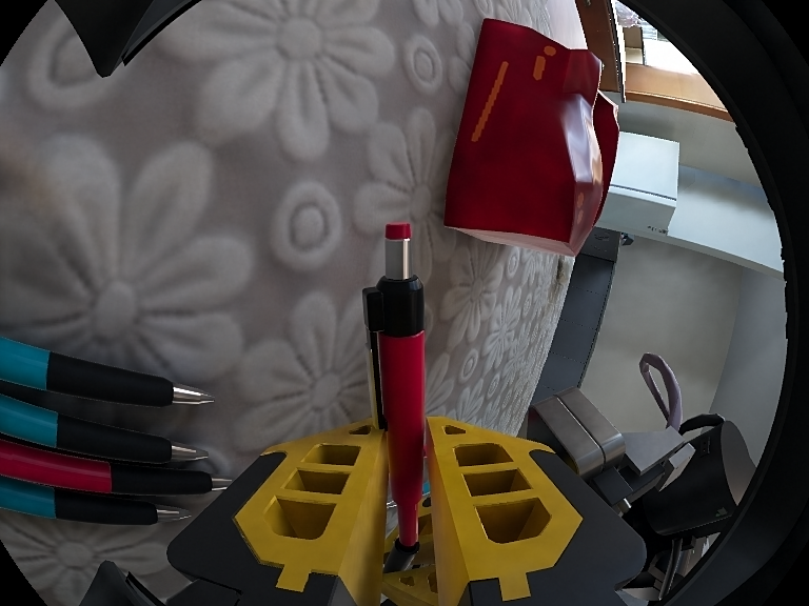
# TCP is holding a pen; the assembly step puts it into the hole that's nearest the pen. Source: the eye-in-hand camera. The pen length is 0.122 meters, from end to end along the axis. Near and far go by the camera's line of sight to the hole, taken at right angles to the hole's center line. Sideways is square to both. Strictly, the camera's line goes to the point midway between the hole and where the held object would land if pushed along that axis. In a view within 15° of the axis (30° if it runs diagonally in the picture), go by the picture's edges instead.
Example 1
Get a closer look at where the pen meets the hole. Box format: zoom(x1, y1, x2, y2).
zoom(380, 480, 490, 590)
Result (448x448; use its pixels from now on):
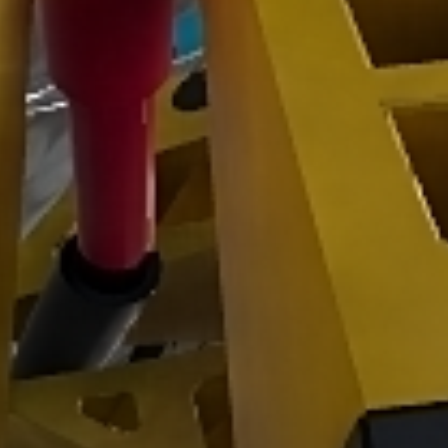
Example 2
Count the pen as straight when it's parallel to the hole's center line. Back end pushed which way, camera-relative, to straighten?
Away from the camera.
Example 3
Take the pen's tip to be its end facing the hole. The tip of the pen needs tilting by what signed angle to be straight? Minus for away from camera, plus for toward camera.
+5°
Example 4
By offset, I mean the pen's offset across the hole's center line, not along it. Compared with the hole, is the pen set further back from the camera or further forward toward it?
Further back
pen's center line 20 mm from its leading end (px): (112, 147)
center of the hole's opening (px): (110, 264)
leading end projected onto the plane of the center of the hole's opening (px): (111, 247)
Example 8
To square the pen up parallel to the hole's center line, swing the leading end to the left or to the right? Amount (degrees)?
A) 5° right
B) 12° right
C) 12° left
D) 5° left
C
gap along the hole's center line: 1.9 mm
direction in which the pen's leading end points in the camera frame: [0.03, 0.93, 0.36]
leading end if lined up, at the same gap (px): (114, 257)
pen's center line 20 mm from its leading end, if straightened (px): (162, 148)
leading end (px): (115, 239)
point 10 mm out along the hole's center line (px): (132, 223)
